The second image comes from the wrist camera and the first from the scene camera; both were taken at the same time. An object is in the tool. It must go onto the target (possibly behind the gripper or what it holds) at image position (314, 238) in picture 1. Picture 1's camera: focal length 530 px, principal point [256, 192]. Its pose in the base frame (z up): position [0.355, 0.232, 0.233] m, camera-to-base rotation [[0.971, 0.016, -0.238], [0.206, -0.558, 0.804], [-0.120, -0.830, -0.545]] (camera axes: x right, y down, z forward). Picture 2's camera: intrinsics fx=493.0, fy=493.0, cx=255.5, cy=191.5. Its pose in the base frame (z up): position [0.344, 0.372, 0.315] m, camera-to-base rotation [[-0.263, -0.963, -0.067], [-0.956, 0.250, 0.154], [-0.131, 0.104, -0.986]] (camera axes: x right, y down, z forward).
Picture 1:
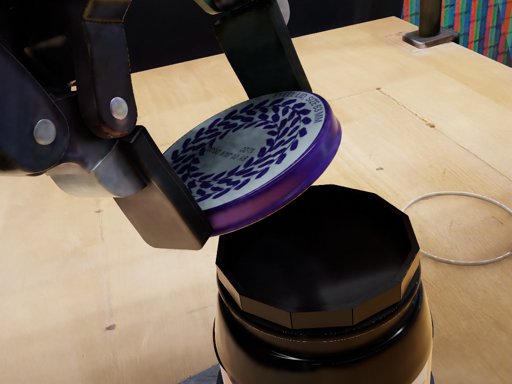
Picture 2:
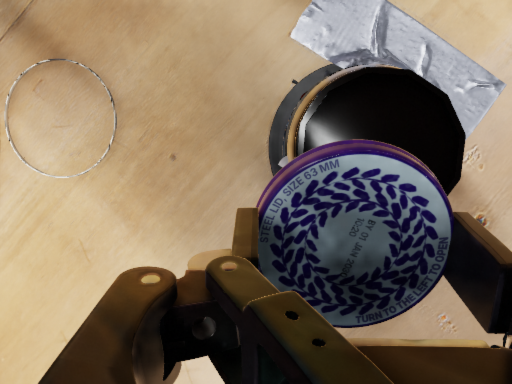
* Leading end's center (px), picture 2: [349, 234]
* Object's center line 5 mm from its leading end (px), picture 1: [235, 154]
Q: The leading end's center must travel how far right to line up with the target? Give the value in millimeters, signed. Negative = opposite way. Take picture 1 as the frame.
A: 19.3
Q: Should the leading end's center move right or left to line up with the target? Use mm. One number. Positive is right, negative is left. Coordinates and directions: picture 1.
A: 19.3
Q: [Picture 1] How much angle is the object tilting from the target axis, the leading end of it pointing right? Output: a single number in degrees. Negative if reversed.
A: 18
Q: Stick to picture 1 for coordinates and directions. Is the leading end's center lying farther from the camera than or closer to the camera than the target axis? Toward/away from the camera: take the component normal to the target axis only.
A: Farther
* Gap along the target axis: 13.7 mm
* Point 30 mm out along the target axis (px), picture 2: [390, 152]
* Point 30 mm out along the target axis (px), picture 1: [307, 150]
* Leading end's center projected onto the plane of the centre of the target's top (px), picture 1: [247, 202]
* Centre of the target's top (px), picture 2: [379, 150]
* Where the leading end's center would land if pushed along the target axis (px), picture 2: [347, 227]
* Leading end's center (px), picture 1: [242, 167]
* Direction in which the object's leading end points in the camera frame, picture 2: [0.00, -0.38, 0.93]
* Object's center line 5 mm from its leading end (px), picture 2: [352, 241]
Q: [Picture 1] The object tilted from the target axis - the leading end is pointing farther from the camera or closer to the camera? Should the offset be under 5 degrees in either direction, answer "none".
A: none
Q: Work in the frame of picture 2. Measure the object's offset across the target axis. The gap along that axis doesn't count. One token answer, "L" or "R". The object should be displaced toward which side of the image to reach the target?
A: R
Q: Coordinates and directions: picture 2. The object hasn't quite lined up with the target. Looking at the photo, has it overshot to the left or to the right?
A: It has overshot to the left.
